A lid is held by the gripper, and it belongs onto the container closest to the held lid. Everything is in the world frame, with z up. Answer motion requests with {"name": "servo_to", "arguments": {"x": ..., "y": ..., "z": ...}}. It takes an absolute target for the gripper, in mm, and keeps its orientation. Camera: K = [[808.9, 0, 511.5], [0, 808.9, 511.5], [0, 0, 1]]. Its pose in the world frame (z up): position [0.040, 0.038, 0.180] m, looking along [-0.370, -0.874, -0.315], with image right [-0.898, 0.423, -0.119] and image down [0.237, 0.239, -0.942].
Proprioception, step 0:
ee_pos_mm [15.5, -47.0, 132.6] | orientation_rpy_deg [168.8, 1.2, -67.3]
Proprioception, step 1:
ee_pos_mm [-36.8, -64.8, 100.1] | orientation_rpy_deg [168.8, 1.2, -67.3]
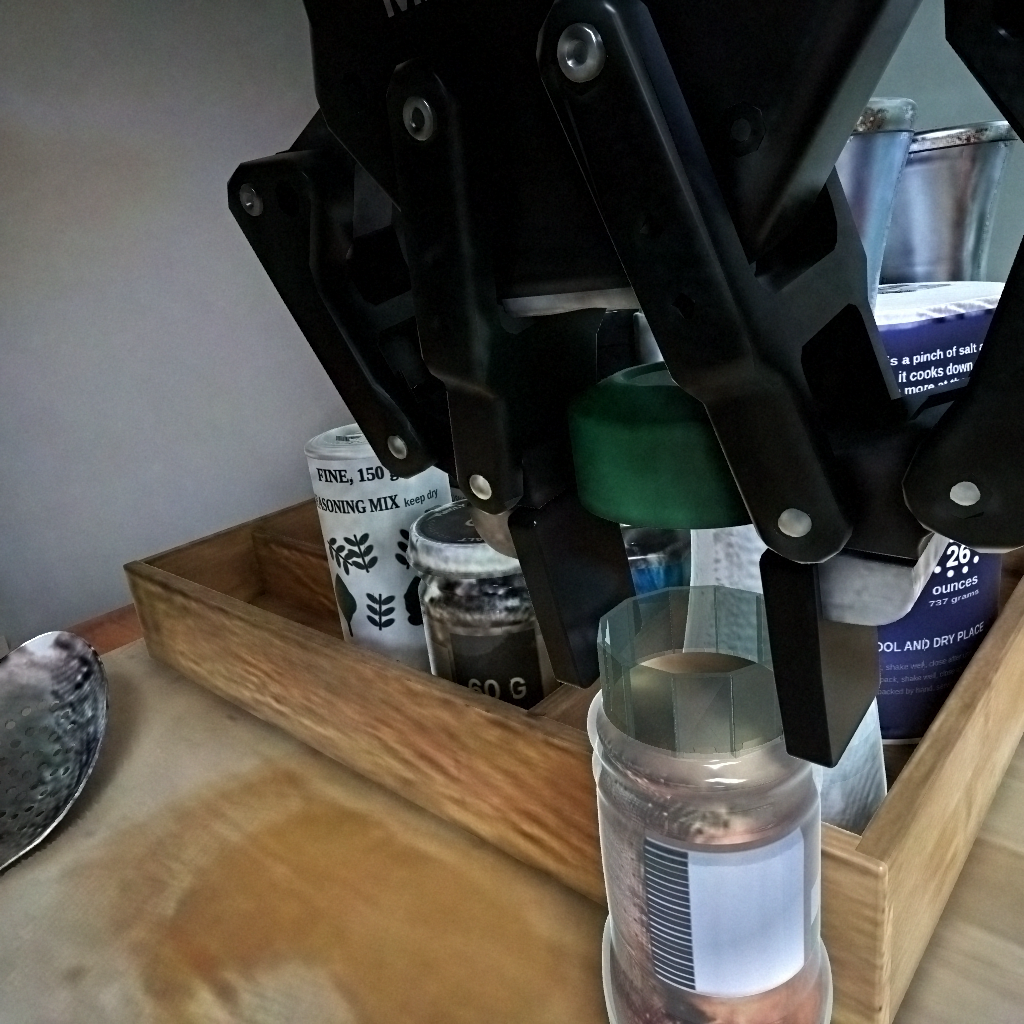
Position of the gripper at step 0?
[15.5, -47.0, 132.6]

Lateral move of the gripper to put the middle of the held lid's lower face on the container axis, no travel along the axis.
{"name": "servo_to", "arguments": {"x": -34.2, "y": -64.1, "z": 100.1}}
